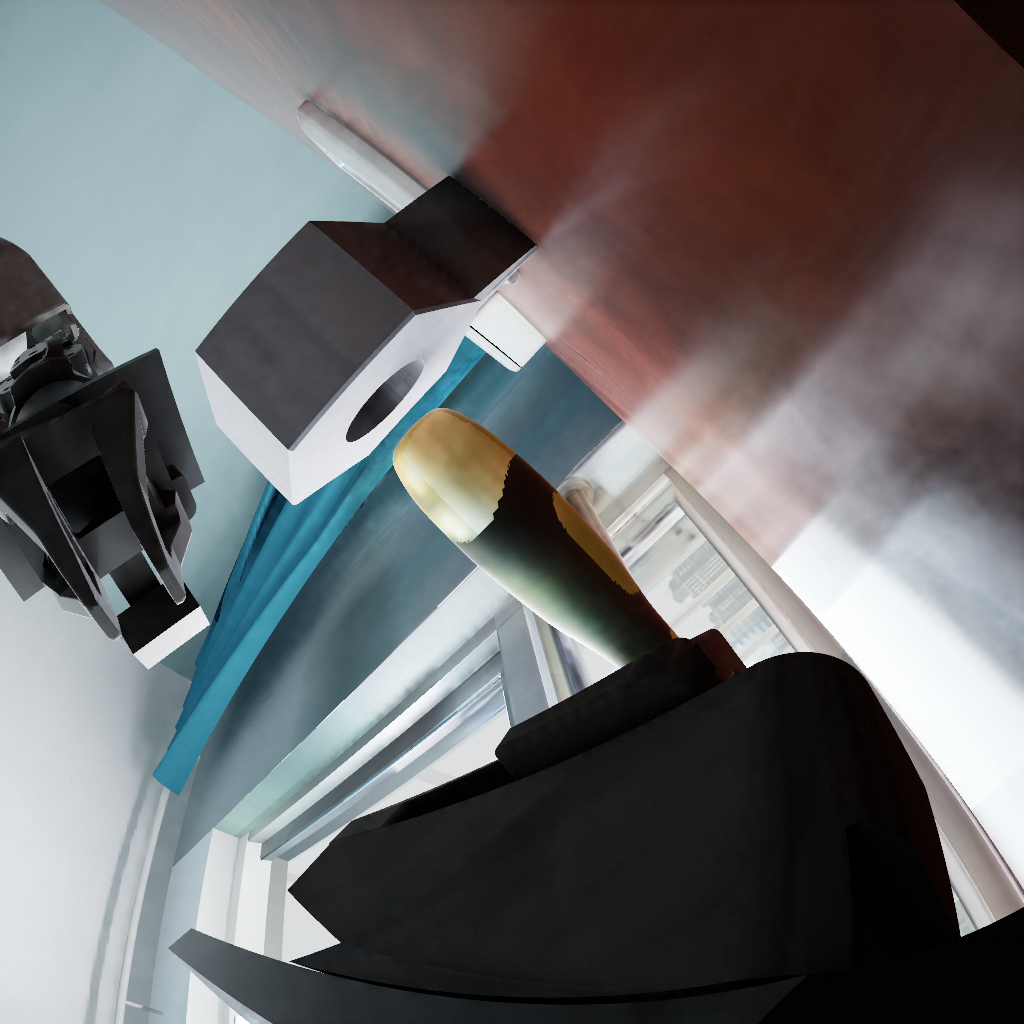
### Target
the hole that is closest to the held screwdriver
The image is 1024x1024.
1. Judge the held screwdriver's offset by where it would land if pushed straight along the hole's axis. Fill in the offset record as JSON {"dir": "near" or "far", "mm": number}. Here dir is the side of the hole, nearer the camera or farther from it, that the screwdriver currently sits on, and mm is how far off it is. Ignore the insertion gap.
{"dir": "far", "mm": 3.7}

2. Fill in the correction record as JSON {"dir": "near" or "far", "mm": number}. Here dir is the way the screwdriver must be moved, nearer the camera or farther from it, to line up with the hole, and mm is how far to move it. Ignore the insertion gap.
{"dir": "near", "mm": 3.7}

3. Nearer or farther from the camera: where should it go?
nearer
